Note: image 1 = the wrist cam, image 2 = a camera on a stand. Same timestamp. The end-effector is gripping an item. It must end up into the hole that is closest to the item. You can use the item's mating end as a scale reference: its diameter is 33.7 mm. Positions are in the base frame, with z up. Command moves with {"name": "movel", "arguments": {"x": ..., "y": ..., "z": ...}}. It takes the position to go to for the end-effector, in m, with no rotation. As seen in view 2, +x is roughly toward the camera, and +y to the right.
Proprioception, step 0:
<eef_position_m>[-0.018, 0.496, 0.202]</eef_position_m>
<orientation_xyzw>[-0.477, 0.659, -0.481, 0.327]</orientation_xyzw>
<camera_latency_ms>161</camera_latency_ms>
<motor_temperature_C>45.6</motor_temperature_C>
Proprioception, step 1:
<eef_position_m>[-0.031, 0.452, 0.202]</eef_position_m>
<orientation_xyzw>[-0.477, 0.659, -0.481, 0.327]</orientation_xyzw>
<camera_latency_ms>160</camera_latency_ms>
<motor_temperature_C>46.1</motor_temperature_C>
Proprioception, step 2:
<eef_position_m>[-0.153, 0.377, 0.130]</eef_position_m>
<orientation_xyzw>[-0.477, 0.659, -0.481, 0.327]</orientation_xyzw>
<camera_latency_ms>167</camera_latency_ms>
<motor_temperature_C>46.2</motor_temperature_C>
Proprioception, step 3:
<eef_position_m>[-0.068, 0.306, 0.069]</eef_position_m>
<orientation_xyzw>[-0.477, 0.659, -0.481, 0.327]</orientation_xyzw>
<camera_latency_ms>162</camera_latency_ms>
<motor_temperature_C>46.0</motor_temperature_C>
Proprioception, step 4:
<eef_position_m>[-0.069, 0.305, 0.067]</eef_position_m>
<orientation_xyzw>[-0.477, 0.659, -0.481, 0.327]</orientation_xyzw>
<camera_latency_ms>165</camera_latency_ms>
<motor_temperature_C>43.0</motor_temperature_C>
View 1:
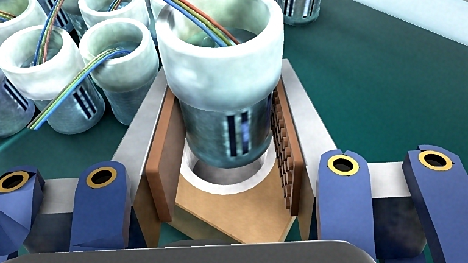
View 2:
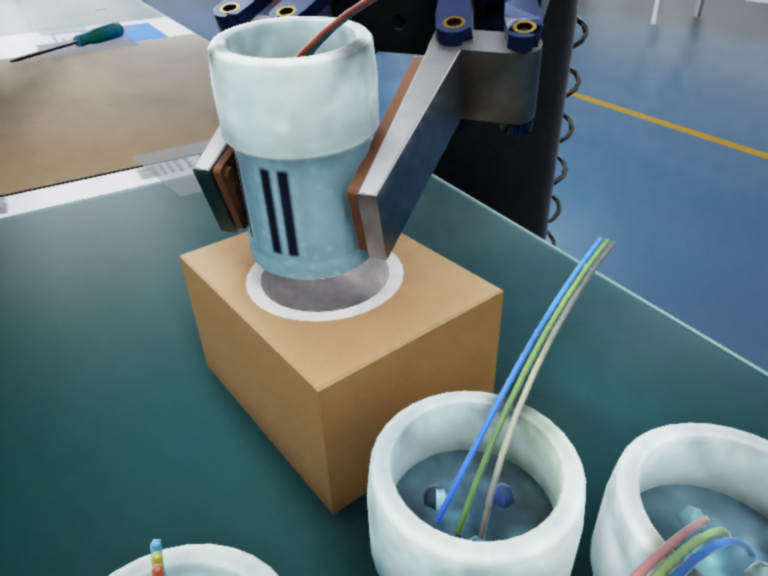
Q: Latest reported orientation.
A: [-0.477, 0.659, -0.481, 0.327]

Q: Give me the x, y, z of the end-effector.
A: [-0.069, 0.305, 0.067]
